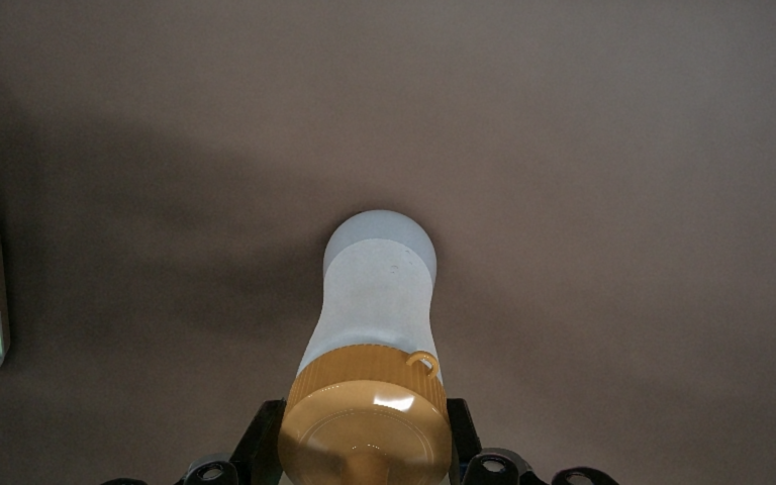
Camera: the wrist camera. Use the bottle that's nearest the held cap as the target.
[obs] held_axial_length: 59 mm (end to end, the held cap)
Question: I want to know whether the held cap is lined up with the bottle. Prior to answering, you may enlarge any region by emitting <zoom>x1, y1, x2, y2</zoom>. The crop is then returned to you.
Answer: <zoom>270, 195, 560, 485</zoom>
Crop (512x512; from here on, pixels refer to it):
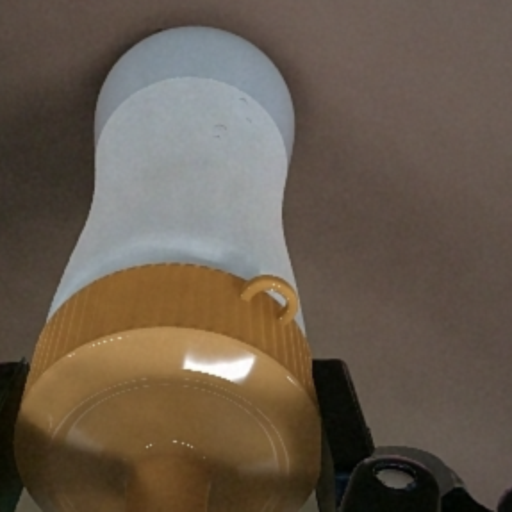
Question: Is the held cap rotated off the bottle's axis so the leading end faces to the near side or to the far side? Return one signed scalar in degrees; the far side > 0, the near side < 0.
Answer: -4
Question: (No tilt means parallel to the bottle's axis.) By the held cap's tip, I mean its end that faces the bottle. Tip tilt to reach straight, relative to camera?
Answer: 4° away from the camera.
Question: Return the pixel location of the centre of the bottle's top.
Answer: (173, 365)
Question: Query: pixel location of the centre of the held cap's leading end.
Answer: (173, 379)
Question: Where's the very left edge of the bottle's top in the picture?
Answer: (45, 355)
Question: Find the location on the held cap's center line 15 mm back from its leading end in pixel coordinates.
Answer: (169, 442)
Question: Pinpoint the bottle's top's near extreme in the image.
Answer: (183, 252)
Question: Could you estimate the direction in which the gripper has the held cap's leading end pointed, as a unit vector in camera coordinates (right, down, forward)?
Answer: [0.00, -0.38, 0.93]
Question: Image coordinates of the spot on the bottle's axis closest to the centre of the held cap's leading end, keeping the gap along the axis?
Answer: (172, 380)
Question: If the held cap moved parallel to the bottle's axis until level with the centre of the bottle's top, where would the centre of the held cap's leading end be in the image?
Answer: (174, 365)
